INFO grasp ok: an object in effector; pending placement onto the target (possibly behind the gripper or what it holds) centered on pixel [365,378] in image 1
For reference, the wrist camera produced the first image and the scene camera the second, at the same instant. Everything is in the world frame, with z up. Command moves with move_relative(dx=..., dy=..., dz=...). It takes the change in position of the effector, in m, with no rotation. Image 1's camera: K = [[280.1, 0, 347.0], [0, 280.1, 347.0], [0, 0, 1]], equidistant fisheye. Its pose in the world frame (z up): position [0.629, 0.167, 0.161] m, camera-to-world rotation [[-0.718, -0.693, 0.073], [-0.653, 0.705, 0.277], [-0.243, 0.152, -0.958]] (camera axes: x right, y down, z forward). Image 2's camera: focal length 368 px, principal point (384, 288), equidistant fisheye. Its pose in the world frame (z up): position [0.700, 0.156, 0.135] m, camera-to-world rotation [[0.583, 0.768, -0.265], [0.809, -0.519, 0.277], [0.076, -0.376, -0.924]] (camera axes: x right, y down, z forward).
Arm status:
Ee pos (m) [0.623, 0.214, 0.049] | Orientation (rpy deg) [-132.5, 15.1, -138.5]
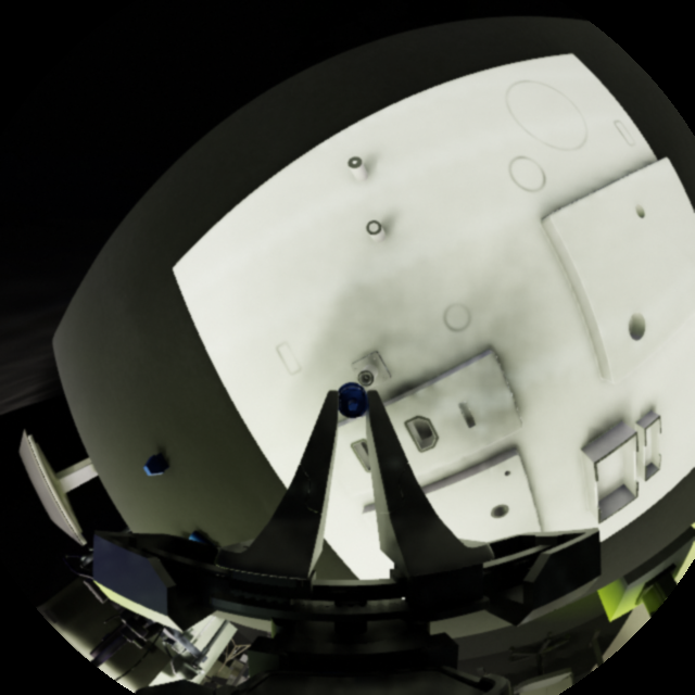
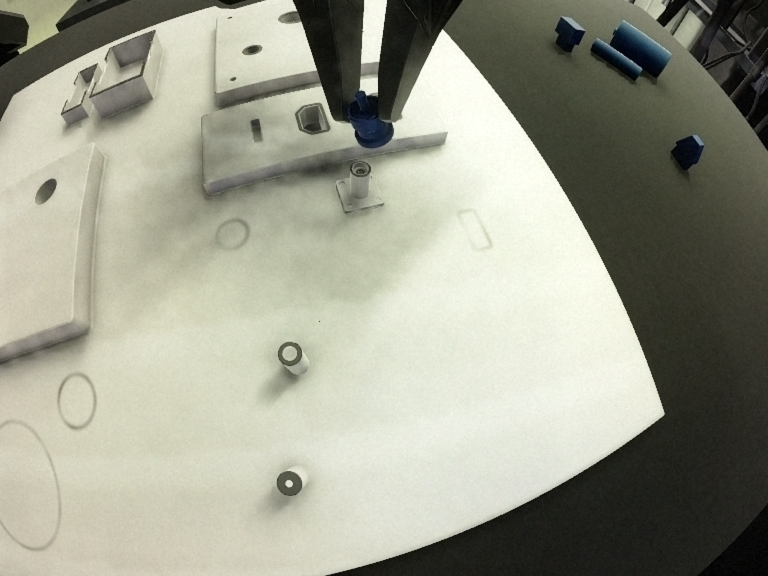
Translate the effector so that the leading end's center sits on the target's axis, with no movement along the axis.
move_relative(dx=0.001, dy=-0.007, dz=0.000)
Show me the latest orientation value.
[-132.5, 15.1, -138.5]
